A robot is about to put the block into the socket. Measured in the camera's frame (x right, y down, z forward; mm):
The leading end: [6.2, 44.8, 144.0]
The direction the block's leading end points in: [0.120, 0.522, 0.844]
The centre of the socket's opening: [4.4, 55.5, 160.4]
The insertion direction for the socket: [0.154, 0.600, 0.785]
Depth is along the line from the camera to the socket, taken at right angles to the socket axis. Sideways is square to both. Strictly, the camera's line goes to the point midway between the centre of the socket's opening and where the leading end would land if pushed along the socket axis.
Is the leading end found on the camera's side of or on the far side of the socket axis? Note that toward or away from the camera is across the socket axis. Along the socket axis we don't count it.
camera's side

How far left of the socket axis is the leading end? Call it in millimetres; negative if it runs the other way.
-4

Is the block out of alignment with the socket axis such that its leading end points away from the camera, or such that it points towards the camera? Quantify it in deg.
5.9° away
